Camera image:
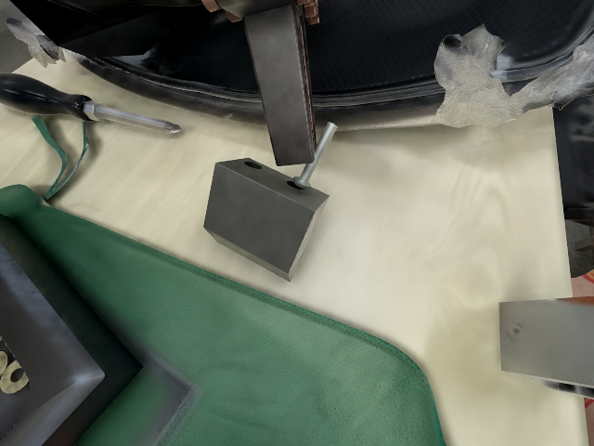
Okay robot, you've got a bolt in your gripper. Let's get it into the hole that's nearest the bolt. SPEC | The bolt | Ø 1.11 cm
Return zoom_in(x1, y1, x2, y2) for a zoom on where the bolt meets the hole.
zoom_in(230, 100, 350, 220)
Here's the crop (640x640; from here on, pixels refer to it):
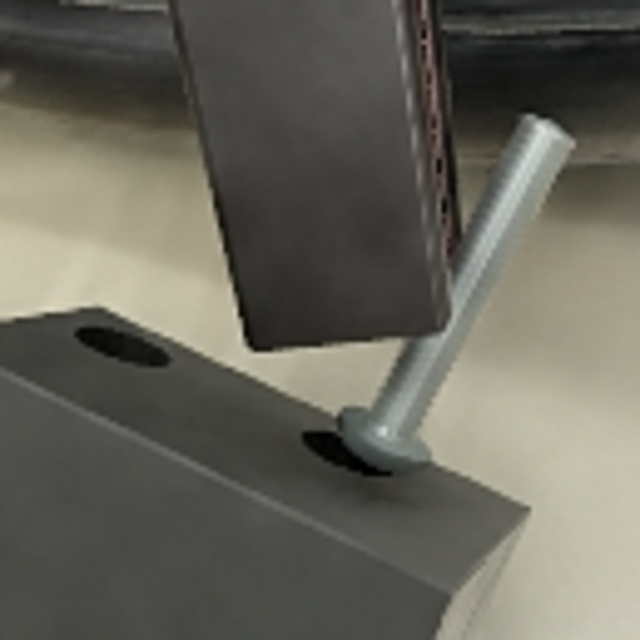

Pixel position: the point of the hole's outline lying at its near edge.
(343, 467)

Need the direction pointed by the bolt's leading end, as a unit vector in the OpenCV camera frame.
[-0.45, 0.78, 0.43]

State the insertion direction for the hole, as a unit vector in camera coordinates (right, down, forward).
[-0.33, 0.83, 0.44]

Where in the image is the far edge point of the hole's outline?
(355, 438)

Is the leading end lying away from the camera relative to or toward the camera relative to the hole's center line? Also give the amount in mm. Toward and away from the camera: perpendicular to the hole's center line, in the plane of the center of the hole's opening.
toward, 8.9 mm

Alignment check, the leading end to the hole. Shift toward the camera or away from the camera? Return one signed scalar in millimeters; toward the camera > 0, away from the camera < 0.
-8.9

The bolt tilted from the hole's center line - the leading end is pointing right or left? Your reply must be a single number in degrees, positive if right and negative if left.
-7.1

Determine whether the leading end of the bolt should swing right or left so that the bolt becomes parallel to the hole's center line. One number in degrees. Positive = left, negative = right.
-7.1

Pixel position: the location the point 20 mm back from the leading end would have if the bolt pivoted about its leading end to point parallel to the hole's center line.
(439, 282)

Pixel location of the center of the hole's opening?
(349, 452)

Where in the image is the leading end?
(373, 459)

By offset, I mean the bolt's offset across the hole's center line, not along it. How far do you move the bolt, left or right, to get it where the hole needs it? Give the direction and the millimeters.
2.8 mm left

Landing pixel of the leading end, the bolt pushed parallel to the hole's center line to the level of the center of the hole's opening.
(363, 484)

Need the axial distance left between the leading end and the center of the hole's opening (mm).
3.0 mm
